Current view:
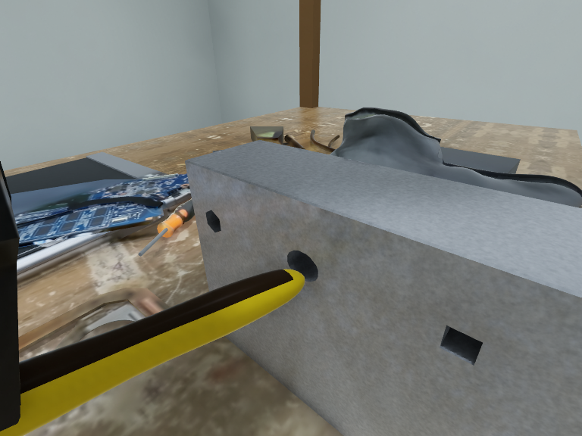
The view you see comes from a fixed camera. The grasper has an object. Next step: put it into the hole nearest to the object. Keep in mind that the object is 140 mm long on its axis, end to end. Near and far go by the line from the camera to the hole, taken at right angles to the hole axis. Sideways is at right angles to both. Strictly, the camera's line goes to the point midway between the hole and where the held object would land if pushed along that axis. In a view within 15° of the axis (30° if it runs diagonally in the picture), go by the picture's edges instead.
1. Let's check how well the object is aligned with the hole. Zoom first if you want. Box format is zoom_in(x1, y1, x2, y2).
zoom_in(170, 170, 390, 390)
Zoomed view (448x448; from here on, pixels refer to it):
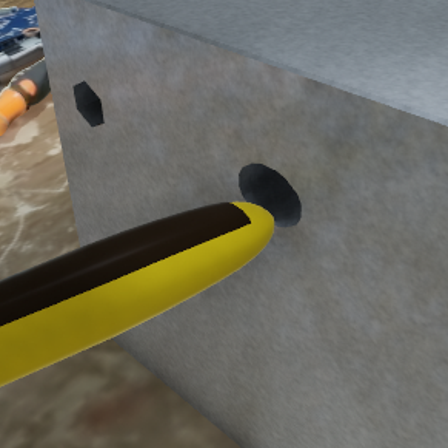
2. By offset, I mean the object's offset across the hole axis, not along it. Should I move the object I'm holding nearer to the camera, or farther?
I should move it farther.
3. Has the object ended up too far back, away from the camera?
No
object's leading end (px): [264, 217]
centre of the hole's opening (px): [268, 195]
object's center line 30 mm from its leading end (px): [73, 300]
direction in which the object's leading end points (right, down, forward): [0.73, -0.18, 0.66]
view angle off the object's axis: 50°
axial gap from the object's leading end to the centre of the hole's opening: 4 mm
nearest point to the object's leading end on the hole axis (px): [249, 209]
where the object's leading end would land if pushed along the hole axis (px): [284, 202]
